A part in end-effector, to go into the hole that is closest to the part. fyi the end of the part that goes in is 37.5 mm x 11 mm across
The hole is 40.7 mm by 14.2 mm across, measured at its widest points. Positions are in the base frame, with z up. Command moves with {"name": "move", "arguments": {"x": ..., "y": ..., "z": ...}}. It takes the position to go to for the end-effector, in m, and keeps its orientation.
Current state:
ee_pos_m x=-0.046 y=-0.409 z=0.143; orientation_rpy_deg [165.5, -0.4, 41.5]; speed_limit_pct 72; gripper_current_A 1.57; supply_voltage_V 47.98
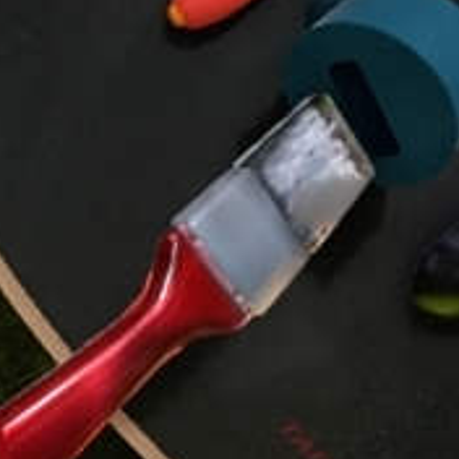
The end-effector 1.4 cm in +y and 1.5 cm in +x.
{"name": "move", "arguments": {"x": -0.031, "y": -0.395, "z": 0.143}}
